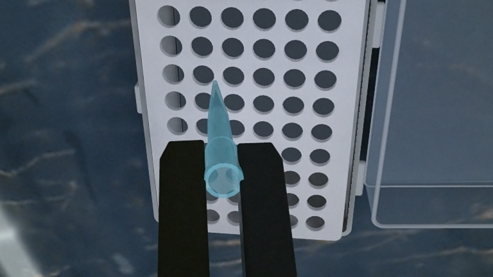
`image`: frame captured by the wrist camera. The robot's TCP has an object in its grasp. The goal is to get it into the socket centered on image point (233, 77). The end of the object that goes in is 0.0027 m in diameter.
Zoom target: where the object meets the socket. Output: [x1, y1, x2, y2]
[170, 50, 270, 150]
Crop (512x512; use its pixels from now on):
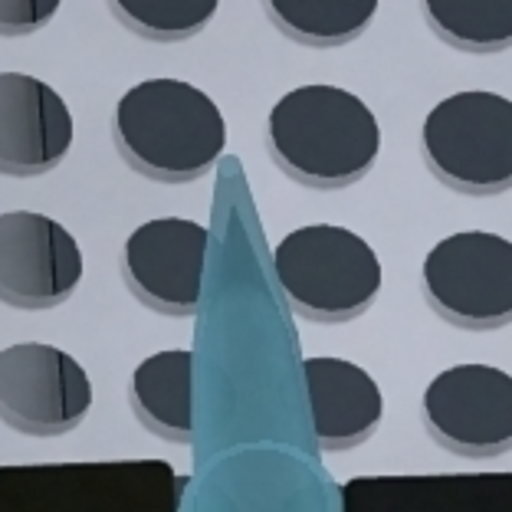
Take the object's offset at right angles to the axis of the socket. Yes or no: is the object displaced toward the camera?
No
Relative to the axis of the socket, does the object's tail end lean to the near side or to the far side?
near side
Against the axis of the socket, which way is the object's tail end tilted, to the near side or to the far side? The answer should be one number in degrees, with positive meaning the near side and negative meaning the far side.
9.8
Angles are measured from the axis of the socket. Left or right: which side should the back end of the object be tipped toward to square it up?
Left
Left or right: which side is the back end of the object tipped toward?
Right
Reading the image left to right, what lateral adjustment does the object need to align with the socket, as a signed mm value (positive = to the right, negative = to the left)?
+5 mm
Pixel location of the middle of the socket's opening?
(322, 138)
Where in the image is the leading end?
(229, 165)
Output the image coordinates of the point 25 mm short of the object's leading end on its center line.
(242, 304)
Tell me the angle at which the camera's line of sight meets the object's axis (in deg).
19.3
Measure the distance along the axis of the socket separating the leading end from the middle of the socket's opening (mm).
4
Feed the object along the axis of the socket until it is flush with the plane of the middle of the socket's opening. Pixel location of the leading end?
(238, 140)
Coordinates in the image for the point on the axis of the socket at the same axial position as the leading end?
(315, 162)
